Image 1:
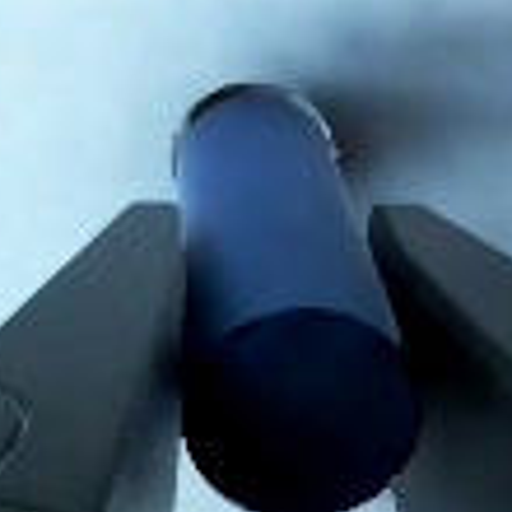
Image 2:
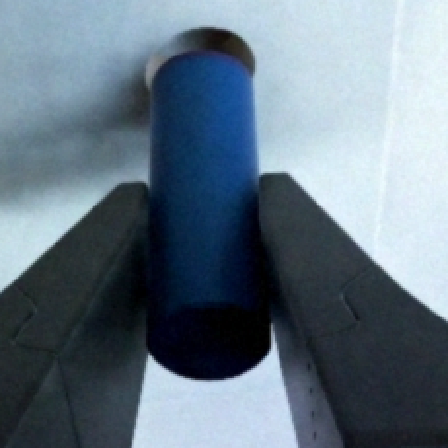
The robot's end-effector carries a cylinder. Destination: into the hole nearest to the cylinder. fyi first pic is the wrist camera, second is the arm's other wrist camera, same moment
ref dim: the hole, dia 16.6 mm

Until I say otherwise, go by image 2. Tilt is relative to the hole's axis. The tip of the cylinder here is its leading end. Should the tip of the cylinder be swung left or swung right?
It should be swung left.
